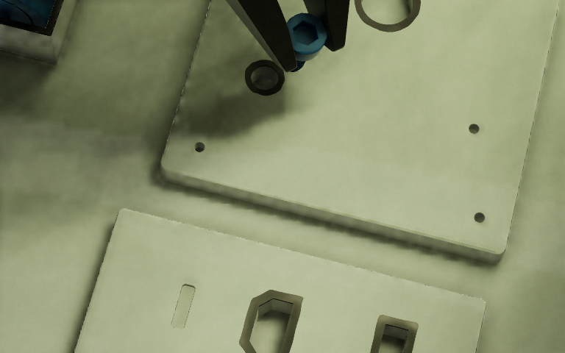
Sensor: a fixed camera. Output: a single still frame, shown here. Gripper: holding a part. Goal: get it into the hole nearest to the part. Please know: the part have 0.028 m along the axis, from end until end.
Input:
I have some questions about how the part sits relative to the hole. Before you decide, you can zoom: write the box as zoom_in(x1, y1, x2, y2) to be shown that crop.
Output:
zoom_in(220, 0, 350, 130)
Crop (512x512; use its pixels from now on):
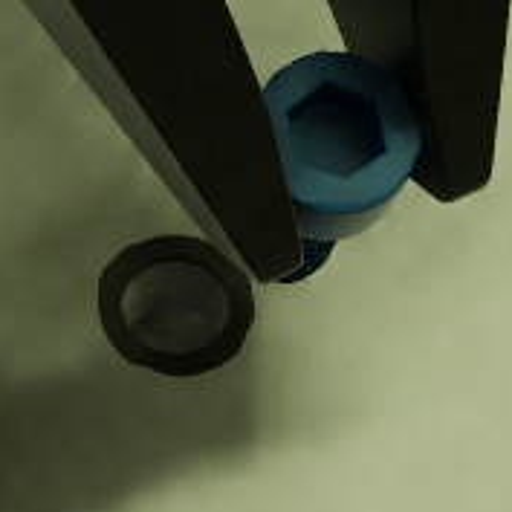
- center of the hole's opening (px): x=175, y=304
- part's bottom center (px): x=280, y=235
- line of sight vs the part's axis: 18.4 degrees
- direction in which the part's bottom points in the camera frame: [-0.14, 0.21, 0.97]

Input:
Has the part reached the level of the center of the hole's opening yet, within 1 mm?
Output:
no
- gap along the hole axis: 12.3 mm
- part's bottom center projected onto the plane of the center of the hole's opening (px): x=274, y=301
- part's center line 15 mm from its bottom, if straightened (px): x=289, y=149

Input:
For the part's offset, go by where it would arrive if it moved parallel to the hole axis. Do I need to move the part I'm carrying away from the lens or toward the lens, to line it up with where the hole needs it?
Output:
I need to move it toward the lens.

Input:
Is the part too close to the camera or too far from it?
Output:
Too far

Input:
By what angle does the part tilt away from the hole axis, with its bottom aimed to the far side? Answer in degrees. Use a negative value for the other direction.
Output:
9.4

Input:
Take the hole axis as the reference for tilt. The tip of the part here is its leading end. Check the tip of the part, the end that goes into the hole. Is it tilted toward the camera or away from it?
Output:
Away from it
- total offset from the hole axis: 8.1 mm
